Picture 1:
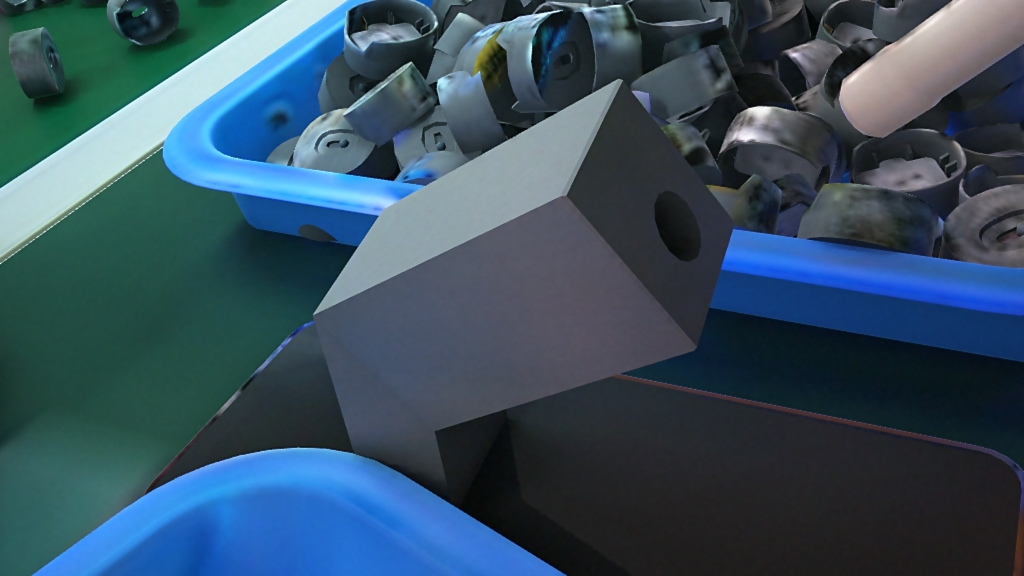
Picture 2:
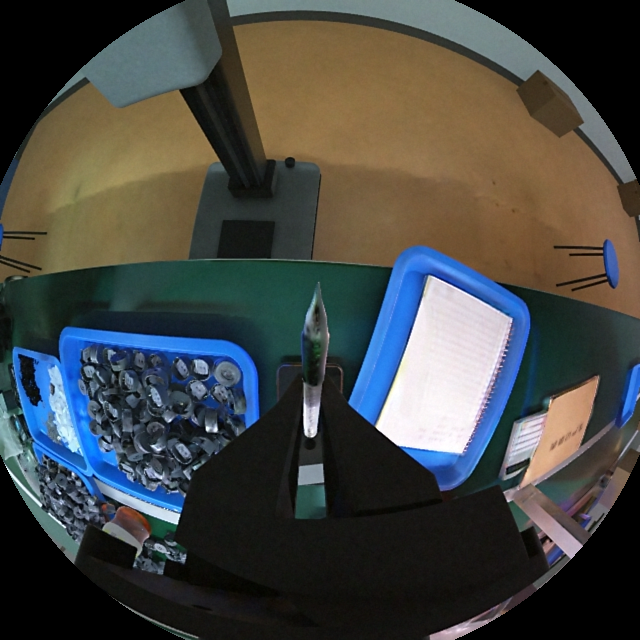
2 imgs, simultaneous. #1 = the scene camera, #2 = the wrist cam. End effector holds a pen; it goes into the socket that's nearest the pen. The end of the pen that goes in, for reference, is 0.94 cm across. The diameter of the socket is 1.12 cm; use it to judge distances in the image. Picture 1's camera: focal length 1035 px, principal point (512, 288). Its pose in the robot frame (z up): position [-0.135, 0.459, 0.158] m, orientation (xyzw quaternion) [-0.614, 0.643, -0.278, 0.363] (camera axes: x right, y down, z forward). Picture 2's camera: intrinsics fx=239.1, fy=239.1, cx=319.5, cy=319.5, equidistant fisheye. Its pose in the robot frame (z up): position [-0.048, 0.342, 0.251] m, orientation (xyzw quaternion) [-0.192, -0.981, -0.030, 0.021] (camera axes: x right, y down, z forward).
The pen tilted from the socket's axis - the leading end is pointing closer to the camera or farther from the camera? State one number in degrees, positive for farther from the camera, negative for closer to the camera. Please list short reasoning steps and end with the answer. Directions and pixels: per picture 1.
If it were straight, the pen would be seen about 69° from end-on
It's seen about 66° from end-on
Its rear end leans 69 - 66 = 3° closer to the camera, so its leading end points farther from the camera
Answer: +3
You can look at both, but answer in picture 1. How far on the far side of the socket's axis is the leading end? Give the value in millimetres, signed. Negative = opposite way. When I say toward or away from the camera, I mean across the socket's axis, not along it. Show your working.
Picture 1: leading end at (857, 113), socket at (678, 226)
Picture 2: leading end at (310, 432), socket at (309, 444)
Let g be the gap along the axis, d the offset away from picture 1's camera, and s the offset downward in picture 1
s ≈ -4.6 mm
In picture 1 it looks 25.9 mm out along the axis: 0.85 g + 0.52 d + 0.01 s = 25.9
In picture 2 it looks -0.1 mm across the axis (right is positive): -0.95 d + 0.31 s = -0.1
Solving: g = 31.4 mm, d = -1.4 mm
Answer: -1.4
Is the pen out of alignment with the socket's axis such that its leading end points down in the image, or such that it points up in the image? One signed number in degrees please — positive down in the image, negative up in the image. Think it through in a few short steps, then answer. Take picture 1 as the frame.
Leading end at (857, 113)
20 mm back along its center line: (999, 13)
If it were straight, that would be at (1019, 42)
The difference has a component of 33.4 px up in the image
At about 8.86 px/mm, that's 33.4 / 8.86 = 3.8 mm
Its rear end leans asin(3.8 / 20) = 11° that way, so its leading end points down in the image
Answer: +11
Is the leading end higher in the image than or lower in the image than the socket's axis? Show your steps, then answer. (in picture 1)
Leading end at (857, 113), socket at (678, 226)
Gap along the axis ≈ 31.2 mm
Pushed straight in, it lands at (661, 199)
Its miss has a component of 31.3 px up in the image
Scale that way ≈ 6.84 px/mm
Offset = 31.3 / 6.84 = 4.6 mm
Answer: higher
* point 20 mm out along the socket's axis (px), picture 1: (797, 176)
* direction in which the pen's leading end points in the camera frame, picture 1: [-0.57, 0.44, 0.69]
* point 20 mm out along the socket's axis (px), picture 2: (310, 433)
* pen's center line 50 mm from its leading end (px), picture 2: (311, 405)
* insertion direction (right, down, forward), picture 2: [-0.06, 0.82, 0.57]
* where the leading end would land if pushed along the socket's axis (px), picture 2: (309, 449)
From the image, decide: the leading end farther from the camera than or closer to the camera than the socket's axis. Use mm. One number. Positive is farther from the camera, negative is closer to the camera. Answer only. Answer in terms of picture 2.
-4.8
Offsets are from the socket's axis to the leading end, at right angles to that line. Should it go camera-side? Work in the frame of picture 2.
No.
